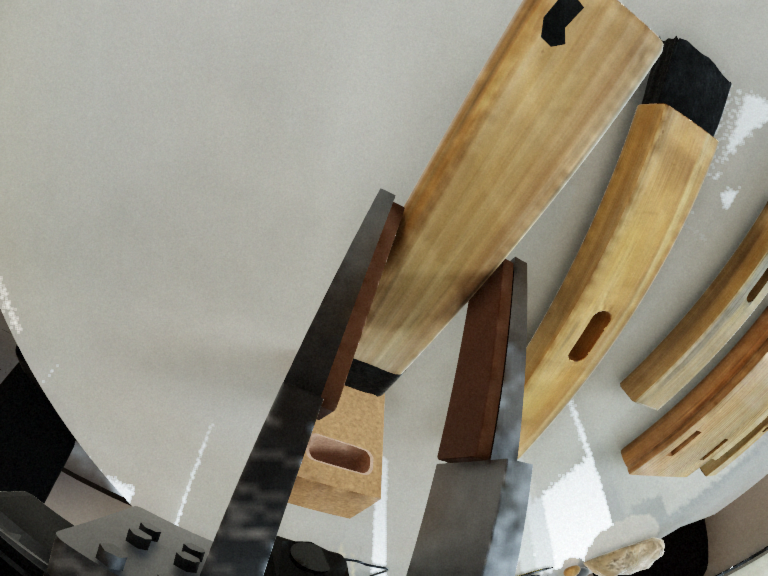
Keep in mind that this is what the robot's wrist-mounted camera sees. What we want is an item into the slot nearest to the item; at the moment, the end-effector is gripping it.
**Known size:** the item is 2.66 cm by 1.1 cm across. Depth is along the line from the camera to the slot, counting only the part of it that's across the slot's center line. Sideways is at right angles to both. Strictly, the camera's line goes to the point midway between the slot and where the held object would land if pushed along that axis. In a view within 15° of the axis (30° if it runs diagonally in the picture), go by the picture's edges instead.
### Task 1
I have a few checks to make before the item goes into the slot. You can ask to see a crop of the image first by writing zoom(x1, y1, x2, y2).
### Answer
zoom(110, 100, 570, 560)
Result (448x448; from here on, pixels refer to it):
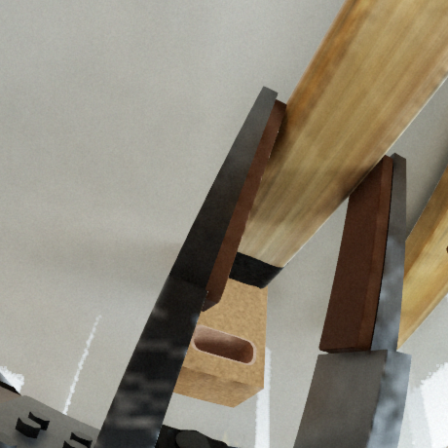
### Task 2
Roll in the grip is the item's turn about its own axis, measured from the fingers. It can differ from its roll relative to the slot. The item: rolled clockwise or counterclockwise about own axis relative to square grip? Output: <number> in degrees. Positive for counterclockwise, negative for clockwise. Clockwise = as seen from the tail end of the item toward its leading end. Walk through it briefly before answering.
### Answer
Across its leading end, its midline runs from (202, 256) to (267, 280)
Square in the fingers, that would run from (203, 255) to (267, 281)
So it's rolled about 1° counterclockwise
=> 1
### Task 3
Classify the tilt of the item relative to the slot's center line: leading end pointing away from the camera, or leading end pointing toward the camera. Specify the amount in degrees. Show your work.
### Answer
Leading end at (235, 269)
50 mm back along its center line: (295, 186)
If it were straight, that would be at (305, 170)
The difference has a component of 16.1 px toward the camera
At about 1.62 px/mm, that's 16.1 / 1.62 = 9.9 mm
Its tail end leans asin(9.9 / 50) = 11° that way, so its leading end points away from the camera
=> away, 11°
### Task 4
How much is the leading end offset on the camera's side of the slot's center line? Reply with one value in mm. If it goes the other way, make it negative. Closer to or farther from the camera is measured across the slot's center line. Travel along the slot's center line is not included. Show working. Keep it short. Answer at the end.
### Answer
Leading end at (235, 269), slot at (224, 345)
Gap along the axis ≈ 35.5 mm
Pushed straight in, it lands at (203, 313)
Its miss has a component of 11.5 px away from the camera
Scale that way ≈ 1.82 px/mm
Offset = 11.5 / 1.82 = 6.3 mm
=> -6.3
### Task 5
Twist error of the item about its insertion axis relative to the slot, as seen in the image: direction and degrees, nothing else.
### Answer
clockwise 3°
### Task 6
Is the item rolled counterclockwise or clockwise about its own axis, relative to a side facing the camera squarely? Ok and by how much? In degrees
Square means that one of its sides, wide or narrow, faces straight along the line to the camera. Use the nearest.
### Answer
counterclockwise, 18°
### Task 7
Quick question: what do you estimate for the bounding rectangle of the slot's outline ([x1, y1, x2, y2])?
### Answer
[194, 326, 253, 362]
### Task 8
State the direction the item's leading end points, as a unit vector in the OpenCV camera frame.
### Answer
[-0.39, 0.63, 0.67]
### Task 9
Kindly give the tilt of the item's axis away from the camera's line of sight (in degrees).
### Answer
33°
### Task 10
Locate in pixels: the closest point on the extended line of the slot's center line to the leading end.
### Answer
(262, 305)
